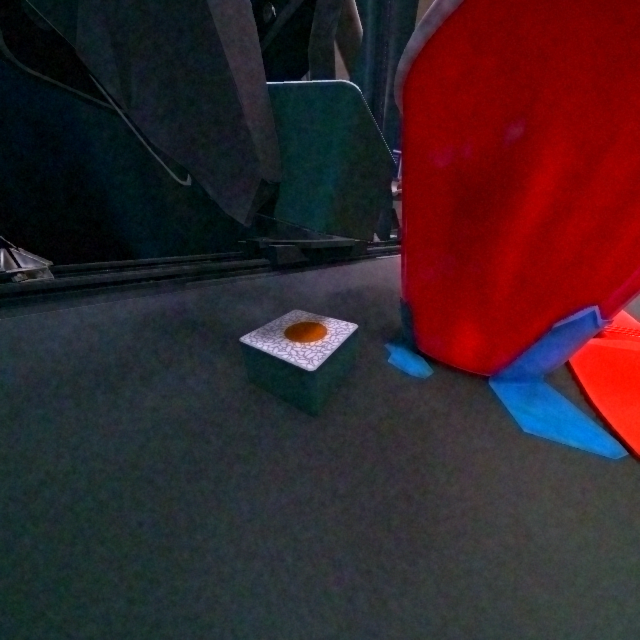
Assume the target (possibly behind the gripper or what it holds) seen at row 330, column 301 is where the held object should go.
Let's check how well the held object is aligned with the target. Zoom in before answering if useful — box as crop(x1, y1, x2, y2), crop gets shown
crop(80, 60, 460, 440)
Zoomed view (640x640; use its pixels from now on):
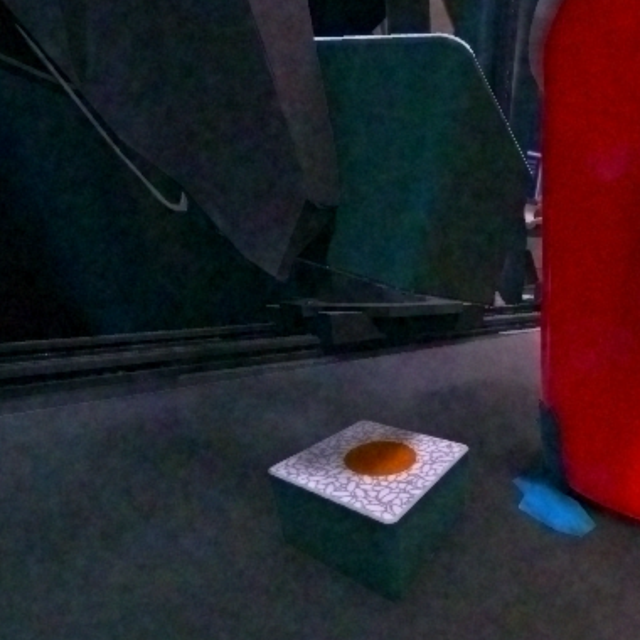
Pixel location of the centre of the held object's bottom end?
(369,274)
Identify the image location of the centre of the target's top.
(373,455)
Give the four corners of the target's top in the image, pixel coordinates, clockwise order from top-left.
(262,469), (363,418), (472,443), (392,525)
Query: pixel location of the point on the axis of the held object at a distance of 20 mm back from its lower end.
(396,131)
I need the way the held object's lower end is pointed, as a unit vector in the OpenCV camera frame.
[-0.25, 0.85, 0.46]
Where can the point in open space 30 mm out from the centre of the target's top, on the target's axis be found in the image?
(363,329)
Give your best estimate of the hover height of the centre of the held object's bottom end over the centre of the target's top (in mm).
40.0 mm
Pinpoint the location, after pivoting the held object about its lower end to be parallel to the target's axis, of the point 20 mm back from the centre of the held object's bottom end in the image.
(360,128)
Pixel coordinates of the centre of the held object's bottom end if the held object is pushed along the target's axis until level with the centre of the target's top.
(382,466)
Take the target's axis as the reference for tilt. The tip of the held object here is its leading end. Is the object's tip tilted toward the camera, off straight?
No.
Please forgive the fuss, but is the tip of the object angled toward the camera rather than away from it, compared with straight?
No
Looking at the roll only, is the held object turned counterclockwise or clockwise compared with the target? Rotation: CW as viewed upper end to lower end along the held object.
Counterclockwise
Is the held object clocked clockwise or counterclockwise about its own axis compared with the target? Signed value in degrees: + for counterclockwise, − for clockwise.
3.0
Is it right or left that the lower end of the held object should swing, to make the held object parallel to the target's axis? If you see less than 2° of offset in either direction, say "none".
Right
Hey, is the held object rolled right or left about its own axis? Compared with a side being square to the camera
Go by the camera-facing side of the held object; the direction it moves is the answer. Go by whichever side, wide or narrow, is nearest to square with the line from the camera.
Left
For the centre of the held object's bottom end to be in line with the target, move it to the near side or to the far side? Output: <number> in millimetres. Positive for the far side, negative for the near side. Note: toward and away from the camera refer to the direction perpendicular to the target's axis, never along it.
5.7
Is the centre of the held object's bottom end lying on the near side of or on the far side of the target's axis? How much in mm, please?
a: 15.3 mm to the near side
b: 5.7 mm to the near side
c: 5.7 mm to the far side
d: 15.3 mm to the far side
b
